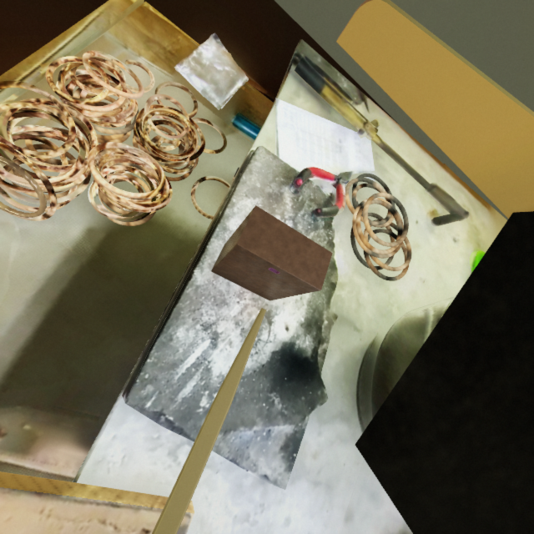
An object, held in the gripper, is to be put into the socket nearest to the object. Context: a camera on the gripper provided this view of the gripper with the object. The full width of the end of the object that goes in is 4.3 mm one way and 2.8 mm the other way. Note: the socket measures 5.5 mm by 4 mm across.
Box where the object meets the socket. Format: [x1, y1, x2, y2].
[200, 230, 360, 390]
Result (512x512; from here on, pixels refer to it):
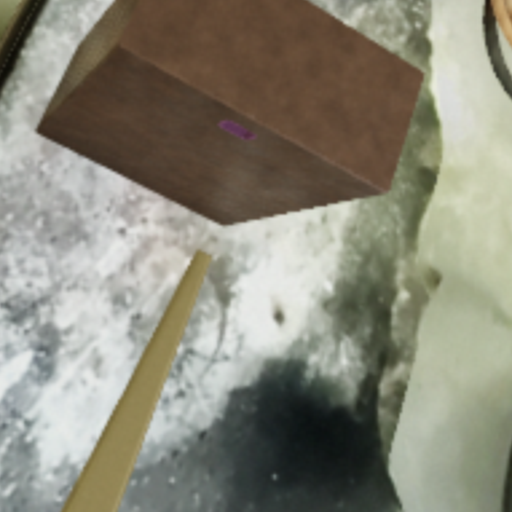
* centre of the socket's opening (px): (237, 130)
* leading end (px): (204, 253)
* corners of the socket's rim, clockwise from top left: (218, 125), (228, 120), (255, 135), (245, 139)
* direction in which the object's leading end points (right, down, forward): [0.39, -0.82, 0.42]
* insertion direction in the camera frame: [0.36, -0.86, 0.36]
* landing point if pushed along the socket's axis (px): (255, 121)
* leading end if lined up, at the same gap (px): (187, 256)

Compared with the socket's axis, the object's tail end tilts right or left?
left

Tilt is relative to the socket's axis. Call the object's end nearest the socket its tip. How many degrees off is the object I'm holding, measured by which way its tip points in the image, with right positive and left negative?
2.5°

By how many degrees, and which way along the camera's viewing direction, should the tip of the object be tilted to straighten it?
3.9° toward the camera

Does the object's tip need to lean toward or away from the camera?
It needs to lean toward the camera.

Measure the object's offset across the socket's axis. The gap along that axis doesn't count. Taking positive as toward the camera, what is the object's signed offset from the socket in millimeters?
+6.9 mm

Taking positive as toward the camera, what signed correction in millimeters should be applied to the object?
-6.9 mm

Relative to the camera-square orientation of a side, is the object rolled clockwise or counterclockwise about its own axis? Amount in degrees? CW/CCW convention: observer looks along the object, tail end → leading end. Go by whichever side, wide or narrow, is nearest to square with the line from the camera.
Can't tell exactly from this view: probably between 47.0° clockwise and 3.0° clockwise. I'd look again from closer, or from another side.

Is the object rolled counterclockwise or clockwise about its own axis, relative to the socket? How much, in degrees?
Unclear from this view: probably between 2.0° clockwise and 42.0° counterclockwise. A closer look or another angle would help.
